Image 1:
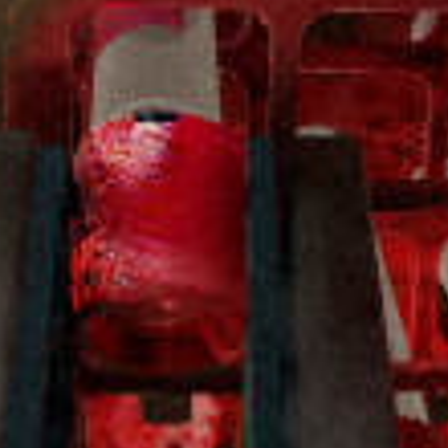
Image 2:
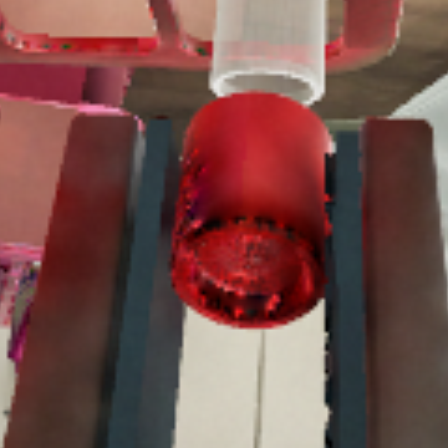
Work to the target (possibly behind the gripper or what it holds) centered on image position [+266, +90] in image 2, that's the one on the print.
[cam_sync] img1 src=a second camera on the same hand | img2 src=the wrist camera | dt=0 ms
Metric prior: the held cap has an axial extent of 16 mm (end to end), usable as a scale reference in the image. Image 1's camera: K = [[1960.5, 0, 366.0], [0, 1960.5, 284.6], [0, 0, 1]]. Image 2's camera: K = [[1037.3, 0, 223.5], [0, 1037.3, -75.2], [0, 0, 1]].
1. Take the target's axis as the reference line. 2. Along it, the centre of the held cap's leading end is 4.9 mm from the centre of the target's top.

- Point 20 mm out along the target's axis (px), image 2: (255, 302)
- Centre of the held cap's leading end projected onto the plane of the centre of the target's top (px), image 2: (260, 98)
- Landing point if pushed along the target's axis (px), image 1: (164, 133)
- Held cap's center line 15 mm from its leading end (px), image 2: (248, 268)
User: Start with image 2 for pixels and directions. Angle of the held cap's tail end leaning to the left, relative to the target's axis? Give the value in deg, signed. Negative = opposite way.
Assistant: 1
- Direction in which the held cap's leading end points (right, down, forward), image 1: [-0.04, -0.86, 0.51]
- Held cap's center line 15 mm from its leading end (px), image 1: (160, 320)
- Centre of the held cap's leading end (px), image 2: (258, 145)
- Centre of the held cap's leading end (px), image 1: (164, 160)
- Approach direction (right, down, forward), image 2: [0.07, -0.87, 0.50]
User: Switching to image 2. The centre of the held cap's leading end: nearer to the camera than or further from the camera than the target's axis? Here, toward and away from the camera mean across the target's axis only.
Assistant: Further
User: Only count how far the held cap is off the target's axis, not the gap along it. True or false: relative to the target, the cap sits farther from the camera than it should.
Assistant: True
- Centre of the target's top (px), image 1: (155, 156)
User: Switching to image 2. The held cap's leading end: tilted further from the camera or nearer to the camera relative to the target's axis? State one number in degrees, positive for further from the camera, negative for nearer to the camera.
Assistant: 28
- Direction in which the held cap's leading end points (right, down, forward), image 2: [0.08, -0.53, 0.85]
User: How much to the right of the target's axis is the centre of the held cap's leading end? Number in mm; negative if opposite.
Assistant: -0.5
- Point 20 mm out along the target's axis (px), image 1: (155, 279)
